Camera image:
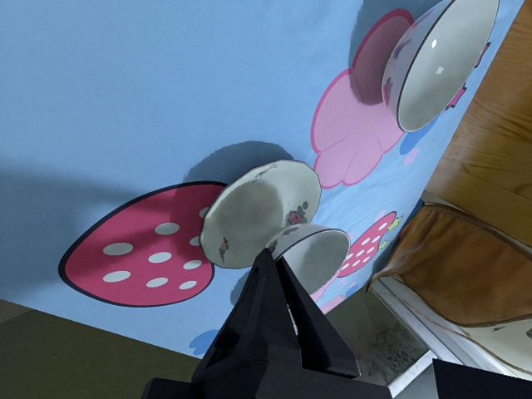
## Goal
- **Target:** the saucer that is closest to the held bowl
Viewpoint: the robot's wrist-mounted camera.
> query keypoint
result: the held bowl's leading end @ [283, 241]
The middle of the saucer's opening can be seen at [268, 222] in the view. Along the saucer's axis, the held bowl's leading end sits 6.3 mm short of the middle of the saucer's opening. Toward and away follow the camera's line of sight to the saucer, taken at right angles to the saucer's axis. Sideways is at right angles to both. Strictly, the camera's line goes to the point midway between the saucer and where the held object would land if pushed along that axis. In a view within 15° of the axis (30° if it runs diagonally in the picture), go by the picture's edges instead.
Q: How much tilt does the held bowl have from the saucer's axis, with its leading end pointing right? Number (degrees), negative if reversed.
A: 1
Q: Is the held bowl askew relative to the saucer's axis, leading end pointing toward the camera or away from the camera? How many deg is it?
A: away, 5°
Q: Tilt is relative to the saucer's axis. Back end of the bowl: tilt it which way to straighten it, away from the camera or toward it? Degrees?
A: Away from the camera, 5°
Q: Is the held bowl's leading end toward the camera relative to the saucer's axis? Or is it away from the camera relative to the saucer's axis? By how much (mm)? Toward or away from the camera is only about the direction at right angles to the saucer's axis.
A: away, 31.5 mm
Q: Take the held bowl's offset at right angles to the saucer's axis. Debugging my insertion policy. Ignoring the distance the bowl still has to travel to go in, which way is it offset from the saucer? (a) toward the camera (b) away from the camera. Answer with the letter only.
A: b
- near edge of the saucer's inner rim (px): [236, 181]
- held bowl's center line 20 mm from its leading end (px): [295, 257]
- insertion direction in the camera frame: [-0.49, -0.57, 0.66]
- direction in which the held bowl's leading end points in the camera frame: [-0.44, -0.53, 0.73]
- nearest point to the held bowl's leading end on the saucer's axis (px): [272, 227]
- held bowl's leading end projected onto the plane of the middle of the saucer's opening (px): [280, 237]
